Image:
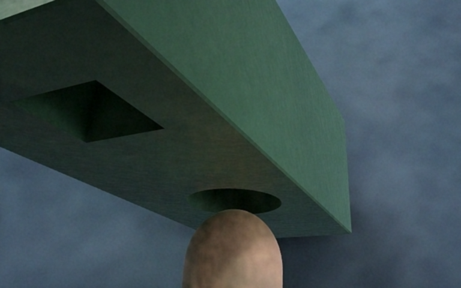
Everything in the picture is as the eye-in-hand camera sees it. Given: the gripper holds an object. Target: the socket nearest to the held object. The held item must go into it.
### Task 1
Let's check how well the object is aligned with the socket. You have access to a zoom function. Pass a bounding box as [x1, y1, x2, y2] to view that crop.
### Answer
[160, 118, 330, 288]
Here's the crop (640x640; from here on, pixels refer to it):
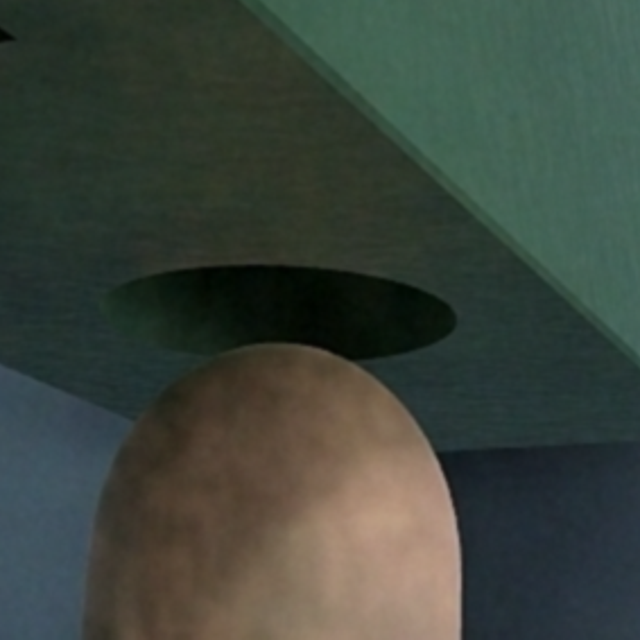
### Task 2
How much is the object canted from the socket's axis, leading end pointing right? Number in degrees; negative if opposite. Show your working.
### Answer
Leading end at (284, 353)
20 mm back along its center line: (272, 578)
If it were straight, that would be at (276, 583)
The difference has a component of 4.3 px left
At about 11.86 px/mm, that's 4.3 / 11.86 = 0.4 mm
Its back end leans asin(0.4 / 20) = 1° that way, so its leading end points right
So: +1
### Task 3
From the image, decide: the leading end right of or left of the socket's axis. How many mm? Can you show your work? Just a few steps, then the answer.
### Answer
Leading end at (284, 353), socket at (278, 318)
Gap along the axis ≈ 4.1 mm
Pushed straight in, it lands at (286, 308)
Its miss has a component of 8.0 px right
Scale that way ≈ 10.97 px/mm
Offset = 8.0 / 10.97 = 0.7 mm
So: 0.7 mm right
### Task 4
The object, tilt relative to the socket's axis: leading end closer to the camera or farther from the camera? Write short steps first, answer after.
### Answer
Leading end at (284, 353)
20 mm back along its center line: (272, 578)
If it were straight, that would be at (276, 583)
The difference has a component of 3.6 px closer to the camera
At about 1.56 px/mm, that's 3.6 / 1.56 = 2.3 mm
Its back end leans asin(2.3 / 20) = 7° that way, so its leading end points farther from the camera
So: farther
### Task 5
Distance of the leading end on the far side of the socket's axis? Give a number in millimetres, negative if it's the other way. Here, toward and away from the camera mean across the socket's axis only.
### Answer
-3.4
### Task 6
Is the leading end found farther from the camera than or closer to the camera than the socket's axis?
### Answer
closer
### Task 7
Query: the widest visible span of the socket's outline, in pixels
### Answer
358
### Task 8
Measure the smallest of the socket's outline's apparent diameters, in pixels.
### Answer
97
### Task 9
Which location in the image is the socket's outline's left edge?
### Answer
(100, 311)
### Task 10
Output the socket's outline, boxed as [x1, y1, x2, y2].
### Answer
[99, 264, 457, 363]
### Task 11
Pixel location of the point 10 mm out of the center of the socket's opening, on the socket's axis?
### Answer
(274, 426)
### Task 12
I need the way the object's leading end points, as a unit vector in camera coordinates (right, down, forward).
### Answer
[0.06, -0.87, 0.49]
